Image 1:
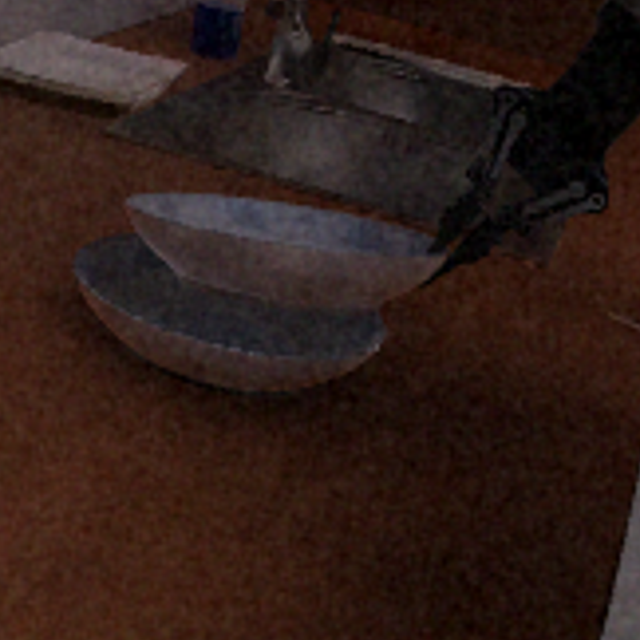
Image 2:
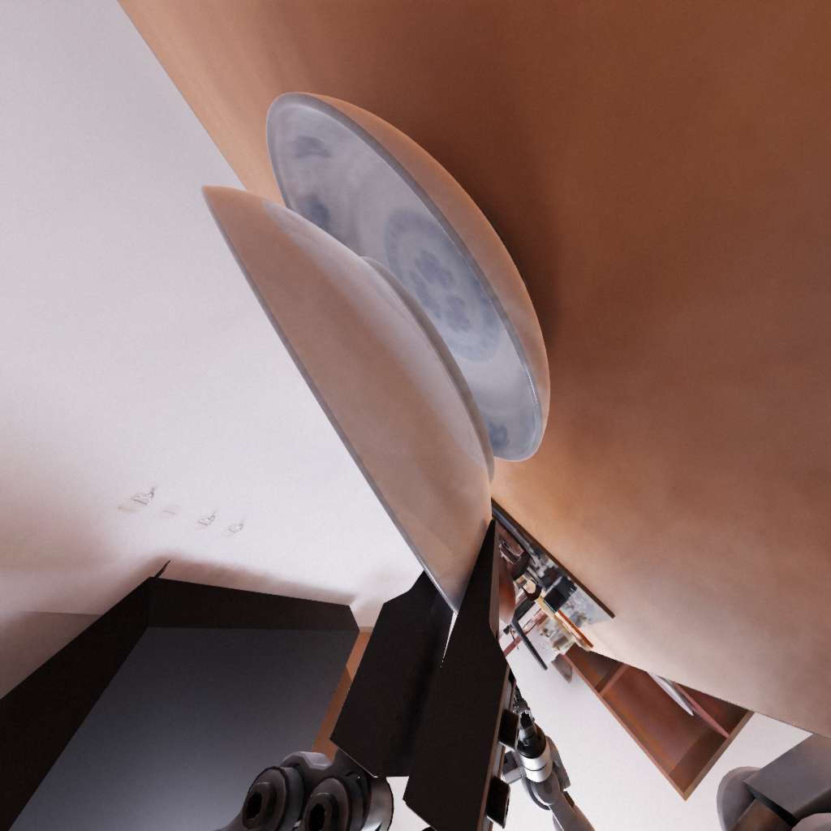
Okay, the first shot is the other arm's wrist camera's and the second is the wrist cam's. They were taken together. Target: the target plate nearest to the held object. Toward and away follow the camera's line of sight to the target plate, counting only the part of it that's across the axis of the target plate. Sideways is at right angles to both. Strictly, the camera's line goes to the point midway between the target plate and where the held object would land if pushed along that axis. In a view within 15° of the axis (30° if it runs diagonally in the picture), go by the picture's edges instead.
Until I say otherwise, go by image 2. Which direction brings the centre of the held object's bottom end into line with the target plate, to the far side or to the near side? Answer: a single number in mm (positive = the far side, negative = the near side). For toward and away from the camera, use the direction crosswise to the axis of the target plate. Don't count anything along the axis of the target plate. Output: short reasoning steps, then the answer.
Image 2: leading end at x=417, y=381, target plate at x=396, y=331
Image 1: leading end at x=278, y=290, target plate at x=231, y=290
Let g be the gap along the axis, d the offset away from image 2's camera, and s the offset downward in image 2
s ≈ 28.5 mm
In image 2 it looks 7.2 mm out along the axis: 0.97 g + 0.26 d - 0.02 s = 7.2
In image 1 it looks 28.6 mm across the axis (right is positive): -0.9 d + 0.44 s = 28.6
Solving: g = 12.8 mm, d = -17.8 mm
Final answer: 17.8
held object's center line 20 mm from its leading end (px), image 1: x=282, y=257
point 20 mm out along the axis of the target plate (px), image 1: x=237, y=259
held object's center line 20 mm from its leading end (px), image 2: x=385, y=400
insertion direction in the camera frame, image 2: [0.75, -0.65, 0.14]
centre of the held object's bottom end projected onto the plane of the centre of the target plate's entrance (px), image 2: x=435, y=366
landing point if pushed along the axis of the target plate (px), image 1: x=273, y=310
